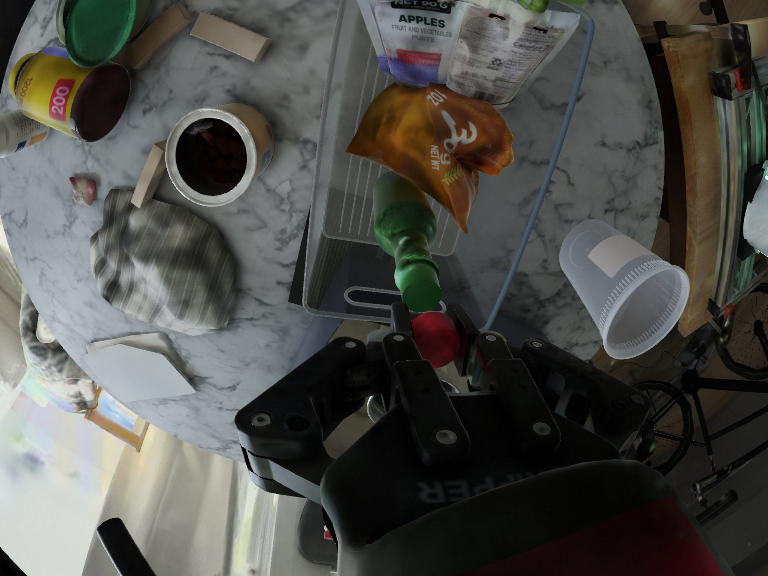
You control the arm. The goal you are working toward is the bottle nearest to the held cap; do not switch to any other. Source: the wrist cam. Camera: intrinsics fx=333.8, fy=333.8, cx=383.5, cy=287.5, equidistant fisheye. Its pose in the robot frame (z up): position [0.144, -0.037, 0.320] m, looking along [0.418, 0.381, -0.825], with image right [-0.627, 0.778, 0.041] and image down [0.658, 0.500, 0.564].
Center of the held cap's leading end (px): (430, 332)
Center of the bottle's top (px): (421, 296)
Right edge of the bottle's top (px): (441, 292)
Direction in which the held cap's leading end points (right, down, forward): [-0.06, -0.46, 0.88]
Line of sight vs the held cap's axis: 37°
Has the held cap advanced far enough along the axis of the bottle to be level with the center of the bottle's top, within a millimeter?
No
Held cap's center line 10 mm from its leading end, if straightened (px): (433, 347)
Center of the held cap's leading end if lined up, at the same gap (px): (428, 325)
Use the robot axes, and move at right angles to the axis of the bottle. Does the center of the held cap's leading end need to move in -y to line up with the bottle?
Yes
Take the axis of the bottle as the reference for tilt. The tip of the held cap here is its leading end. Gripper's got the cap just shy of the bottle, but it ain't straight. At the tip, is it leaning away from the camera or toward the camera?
Away
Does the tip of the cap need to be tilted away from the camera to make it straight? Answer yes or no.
no
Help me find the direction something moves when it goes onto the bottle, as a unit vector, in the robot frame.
[0.00, 0.00, -1.00]
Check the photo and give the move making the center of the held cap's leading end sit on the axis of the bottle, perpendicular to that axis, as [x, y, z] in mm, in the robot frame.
[-2.7, -3.9, 0.0]
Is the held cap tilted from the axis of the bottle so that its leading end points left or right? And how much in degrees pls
Left, 3°
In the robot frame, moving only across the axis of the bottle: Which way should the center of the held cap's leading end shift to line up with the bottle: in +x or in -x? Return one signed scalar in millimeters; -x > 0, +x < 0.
3
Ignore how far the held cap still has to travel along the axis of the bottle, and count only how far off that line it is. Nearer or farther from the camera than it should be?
farther
